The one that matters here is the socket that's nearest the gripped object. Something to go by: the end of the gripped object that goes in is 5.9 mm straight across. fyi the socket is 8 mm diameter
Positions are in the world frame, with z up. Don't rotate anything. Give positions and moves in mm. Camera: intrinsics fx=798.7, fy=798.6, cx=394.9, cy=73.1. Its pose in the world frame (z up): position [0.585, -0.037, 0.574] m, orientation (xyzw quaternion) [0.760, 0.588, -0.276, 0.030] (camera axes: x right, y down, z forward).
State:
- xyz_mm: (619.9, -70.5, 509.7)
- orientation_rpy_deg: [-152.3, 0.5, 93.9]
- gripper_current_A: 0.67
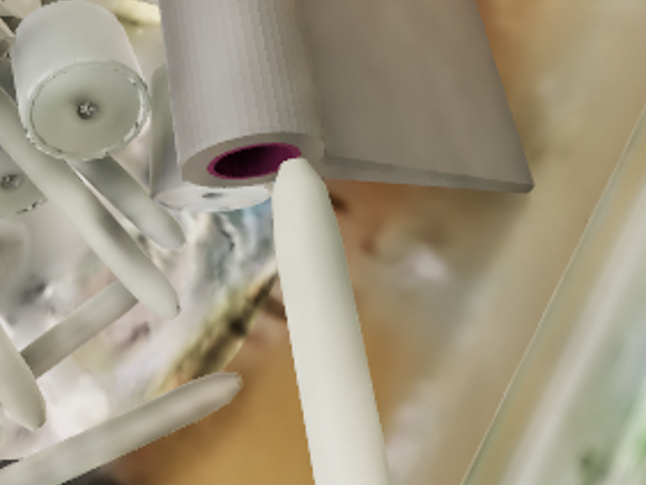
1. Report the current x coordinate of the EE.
619.9

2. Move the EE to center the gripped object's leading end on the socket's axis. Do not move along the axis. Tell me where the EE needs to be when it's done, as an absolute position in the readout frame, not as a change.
(620.4, -76.8, 506.5)
